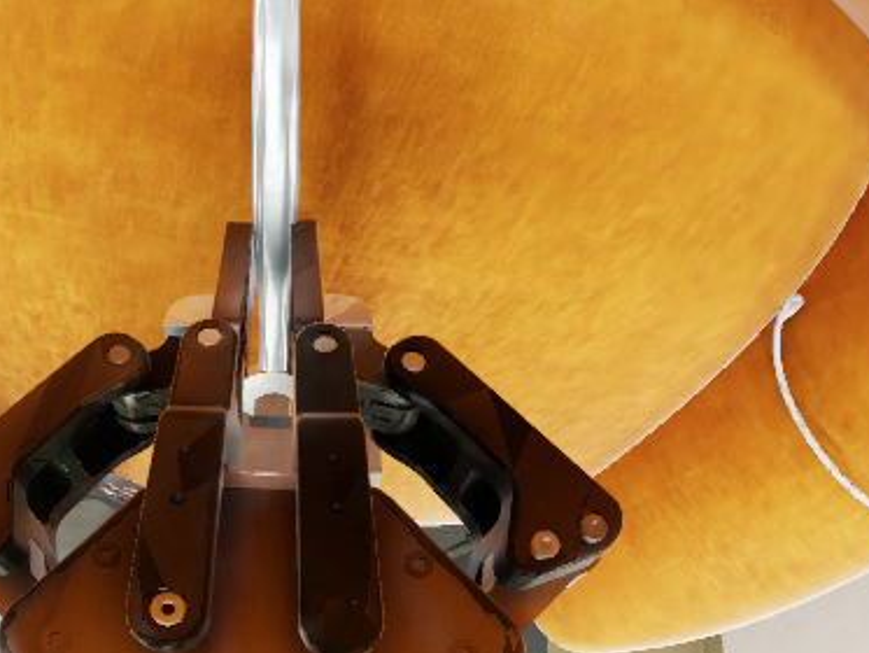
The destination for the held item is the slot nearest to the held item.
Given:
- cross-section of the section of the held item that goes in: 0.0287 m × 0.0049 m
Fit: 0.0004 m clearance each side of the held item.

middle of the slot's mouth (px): (284, 422)
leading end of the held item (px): (273, 412)
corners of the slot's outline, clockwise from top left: (248, 415), (319, 416), (319, 428), (248, 427)
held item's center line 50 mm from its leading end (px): (274, 319)
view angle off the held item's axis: 34.5°
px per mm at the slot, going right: 2.4
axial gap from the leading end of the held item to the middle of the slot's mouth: 29 mm
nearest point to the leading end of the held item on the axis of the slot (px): (283, 390)
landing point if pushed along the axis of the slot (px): (275, 442)
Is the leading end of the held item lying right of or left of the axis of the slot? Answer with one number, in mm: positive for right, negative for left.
-4
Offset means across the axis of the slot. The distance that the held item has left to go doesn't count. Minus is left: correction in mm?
4 mm
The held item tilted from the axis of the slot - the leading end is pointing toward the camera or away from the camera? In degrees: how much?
toward, 8.9°
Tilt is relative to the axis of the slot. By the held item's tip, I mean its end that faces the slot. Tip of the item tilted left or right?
Left
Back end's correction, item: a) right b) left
b
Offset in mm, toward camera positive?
9 mm
